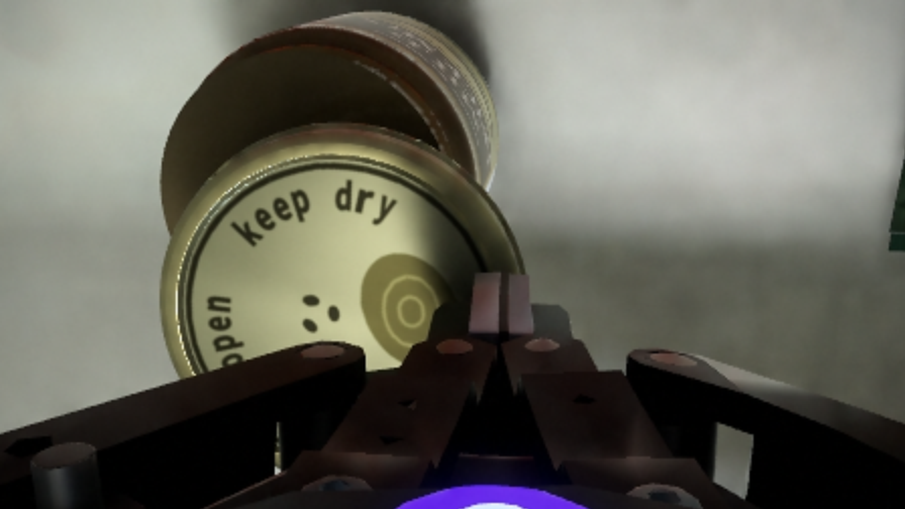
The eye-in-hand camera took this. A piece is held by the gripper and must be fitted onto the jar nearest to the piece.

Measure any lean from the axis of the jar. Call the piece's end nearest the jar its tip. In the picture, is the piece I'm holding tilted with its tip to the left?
Yes

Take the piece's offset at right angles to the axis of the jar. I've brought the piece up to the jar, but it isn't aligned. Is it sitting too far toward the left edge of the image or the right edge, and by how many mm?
The right edge, 14.8 mm

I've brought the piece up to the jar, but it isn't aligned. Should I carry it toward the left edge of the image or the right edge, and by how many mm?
The left edge, 14.8 mm

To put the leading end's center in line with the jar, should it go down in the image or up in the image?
Up

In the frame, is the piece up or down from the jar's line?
It's down from the line in the frame.

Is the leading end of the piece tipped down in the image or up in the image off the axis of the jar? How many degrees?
Down, 3.8°

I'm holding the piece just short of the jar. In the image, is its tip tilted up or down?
Down
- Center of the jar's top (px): [304, 203]
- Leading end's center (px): [347, 305]
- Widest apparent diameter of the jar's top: 305 px
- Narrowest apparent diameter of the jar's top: 278 px
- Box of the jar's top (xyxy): [161, 49, 451, 341]
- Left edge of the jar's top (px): [159, 199]
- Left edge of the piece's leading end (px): [169, 301]
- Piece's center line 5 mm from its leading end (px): [343, 312]
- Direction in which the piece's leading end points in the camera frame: [0.05, -0.28, 0.96]
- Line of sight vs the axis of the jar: 21.9°
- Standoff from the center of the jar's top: 0.0233 m
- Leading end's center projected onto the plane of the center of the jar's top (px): [372, 269]
